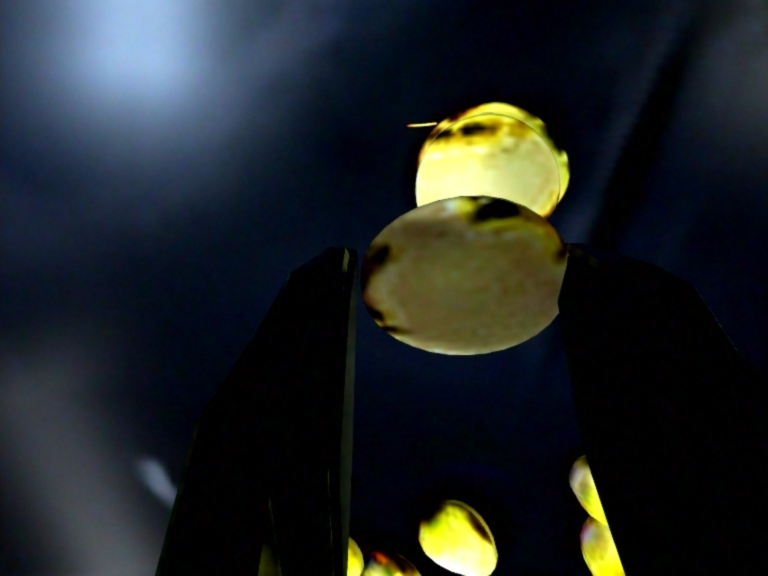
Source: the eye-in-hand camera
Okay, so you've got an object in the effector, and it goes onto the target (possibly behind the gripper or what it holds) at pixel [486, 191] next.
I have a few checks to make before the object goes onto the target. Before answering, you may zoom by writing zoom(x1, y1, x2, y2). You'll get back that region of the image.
zoom(280, 60, 680, 460)
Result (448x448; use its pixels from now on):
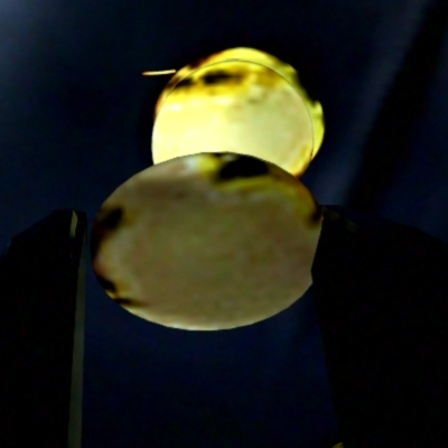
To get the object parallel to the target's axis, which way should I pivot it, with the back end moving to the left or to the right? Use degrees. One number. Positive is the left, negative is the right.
-2
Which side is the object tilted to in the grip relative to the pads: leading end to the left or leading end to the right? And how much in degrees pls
5 degrees right
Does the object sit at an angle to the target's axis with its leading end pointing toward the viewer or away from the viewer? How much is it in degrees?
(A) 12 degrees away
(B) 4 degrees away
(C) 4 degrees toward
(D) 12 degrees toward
D
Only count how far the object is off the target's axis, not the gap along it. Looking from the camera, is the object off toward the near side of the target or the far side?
Near side
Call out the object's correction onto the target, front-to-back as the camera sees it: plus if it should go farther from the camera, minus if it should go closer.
+6 mm
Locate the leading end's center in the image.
(208, 242)
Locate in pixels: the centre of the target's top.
(231, 146)
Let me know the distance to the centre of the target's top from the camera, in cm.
16.0 cm
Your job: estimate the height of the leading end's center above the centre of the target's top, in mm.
53
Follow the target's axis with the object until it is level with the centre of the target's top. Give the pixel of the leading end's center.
(204, 123)
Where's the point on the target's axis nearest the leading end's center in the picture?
(246, 272)
